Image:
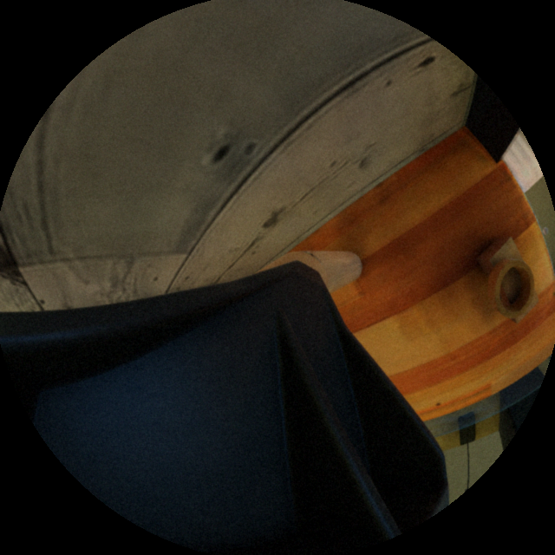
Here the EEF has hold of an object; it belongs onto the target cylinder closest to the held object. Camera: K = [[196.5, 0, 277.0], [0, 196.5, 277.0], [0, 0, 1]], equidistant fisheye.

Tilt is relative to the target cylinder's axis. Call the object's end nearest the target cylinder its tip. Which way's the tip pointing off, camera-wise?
Away from the camera.
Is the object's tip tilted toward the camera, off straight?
No.
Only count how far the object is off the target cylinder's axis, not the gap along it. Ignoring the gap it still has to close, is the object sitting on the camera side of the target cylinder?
Yes
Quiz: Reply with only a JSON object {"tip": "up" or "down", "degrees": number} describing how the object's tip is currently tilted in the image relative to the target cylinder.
{"tip": "up", "degrees": 15}
